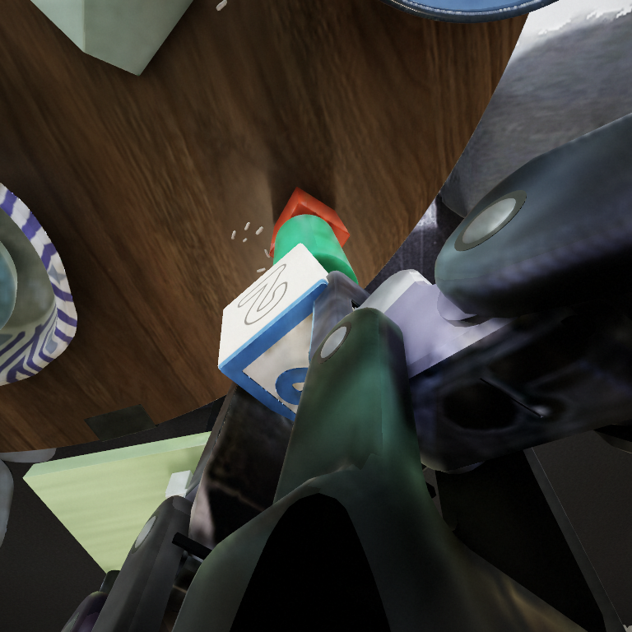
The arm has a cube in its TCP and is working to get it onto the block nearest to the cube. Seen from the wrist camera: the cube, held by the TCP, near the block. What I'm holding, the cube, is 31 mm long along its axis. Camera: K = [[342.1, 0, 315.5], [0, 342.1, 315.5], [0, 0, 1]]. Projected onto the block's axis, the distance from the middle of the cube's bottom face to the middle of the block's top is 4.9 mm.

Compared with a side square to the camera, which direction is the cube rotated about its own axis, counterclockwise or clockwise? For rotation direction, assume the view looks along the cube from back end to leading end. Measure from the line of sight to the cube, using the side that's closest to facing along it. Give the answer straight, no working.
Counterclockwise

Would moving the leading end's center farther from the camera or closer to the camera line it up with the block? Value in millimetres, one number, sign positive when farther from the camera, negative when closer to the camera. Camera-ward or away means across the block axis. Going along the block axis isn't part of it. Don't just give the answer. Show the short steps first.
Leading end at (294, 310), block at (315, 297)
Gap along the axis ≈ 4.9 mm
Pushed straight on, it lands at (294, 303)
Its miss has a component of 4.1 px farther from the camera
Scale that way ≈ 2.83 px/mm
Offset = 4.1 / 2.83 = 1.4 mm
Answer: -1.4
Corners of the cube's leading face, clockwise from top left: (221, 309), (300, 240), (360, 311), (289, 368)
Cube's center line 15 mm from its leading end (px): (302, 333)
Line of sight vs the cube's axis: 26 deg
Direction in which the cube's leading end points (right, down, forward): [-0.20, -0.44, 0.88]
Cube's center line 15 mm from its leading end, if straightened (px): (295, 334)
